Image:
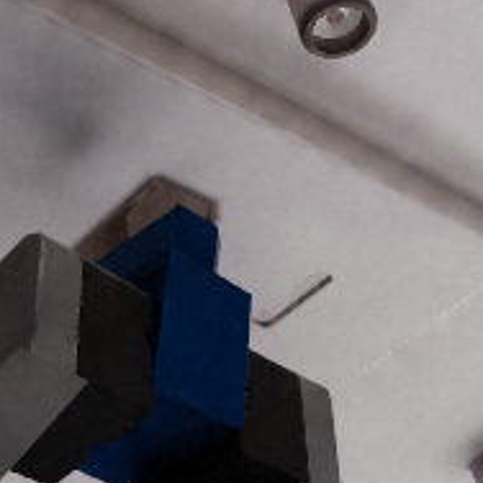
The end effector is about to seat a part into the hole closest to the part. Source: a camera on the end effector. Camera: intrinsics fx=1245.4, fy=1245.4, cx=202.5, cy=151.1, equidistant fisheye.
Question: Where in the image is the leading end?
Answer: (160, 249)
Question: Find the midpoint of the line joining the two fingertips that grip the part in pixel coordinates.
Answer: (146, 332)
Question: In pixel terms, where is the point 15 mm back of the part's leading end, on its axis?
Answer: (146, 357)
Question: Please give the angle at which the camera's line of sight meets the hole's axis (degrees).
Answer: 52.3
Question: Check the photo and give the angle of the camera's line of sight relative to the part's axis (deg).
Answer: 53.2
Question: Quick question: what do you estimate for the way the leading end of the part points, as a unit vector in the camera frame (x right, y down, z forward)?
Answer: [0.08, -0.74, 0.66]
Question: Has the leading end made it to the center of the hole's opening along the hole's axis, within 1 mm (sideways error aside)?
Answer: no
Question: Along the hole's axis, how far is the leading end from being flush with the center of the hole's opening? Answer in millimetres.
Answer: 10.9 mm
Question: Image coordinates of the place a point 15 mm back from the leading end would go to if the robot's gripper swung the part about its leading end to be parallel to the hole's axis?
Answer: (180, 356)
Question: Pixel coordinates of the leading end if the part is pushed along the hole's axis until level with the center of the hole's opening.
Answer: (147, 180)
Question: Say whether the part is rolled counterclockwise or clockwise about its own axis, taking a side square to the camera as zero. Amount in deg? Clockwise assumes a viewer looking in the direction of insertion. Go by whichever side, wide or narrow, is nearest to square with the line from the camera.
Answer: 33.9 deg clockwise
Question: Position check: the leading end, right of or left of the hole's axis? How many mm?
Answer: 2.1 mm right
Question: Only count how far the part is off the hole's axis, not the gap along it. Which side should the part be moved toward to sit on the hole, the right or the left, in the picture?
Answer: left
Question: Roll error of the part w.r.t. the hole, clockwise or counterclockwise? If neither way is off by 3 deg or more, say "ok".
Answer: ok
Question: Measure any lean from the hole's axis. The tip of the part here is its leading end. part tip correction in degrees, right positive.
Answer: -14.5
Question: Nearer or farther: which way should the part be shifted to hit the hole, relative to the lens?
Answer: Farther
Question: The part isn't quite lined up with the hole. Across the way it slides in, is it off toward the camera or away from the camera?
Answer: toward
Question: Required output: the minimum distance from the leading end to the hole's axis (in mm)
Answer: 11.8
